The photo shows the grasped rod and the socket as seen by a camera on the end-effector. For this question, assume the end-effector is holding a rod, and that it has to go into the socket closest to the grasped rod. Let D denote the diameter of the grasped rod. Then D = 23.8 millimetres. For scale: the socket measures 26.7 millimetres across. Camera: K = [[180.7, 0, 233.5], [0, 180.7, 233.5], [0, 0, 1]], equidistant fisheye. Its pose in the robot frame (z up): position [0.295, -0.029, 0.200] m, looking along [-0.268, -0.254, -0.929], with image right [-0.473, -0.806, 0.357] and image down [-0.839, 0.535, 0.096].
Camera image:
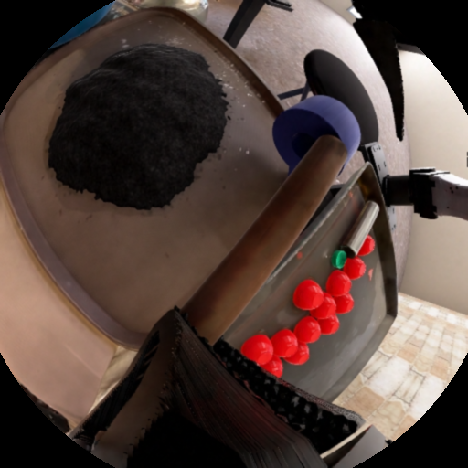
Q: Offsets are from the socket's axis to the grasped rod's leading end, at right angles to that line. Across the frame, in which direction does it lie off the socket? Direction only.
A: right
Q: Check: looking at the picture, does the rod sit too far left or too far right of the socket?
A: Too far right
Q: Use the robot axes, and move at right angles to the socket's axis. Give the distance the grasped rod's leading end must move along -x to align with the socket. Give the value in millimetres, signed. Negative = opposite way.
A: -6.5
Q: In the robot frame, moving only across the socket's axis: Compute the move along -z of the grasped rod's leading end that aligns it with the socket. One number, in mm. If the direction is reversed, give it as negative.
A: 24.4
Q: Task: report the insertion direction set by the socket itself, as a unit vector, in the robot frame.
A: [0.20, -0.98, 0.00]
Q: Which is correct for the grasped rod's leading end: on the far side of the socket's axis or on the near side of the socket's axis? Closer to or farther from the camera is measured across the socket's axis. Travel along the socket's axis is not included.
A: Near side
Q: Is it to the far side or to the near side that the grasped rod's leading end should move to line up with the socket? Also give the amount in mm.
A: Far side, 21.0 mm
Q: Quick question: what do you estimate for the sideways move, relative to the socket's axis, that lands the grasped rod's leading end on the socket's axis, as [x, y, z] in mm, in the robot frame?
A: [6.5, 1.4, -24.4]
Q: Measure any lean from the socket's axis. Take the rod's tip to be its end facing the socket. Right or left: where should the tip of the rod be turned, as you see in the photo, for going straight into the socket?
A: right
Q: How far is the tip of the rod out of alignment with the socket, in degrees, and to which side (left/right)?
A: 5 degrees, left
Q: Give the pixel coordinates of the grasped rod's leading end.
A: (332, 149)
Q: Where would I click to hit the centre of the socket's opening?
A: (305, 148)
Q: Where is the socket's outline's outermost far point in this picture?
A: (298, 156)
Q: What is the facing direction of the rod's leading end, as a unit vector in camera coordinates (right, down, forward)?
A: [0.63, -0.75, 0.21]
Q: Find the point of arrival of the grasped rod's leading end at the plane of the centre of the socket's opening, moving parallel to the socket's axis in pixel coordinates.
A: (333, 147)
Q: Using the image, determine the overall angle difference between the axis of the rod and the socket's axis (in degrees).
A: 5 deg
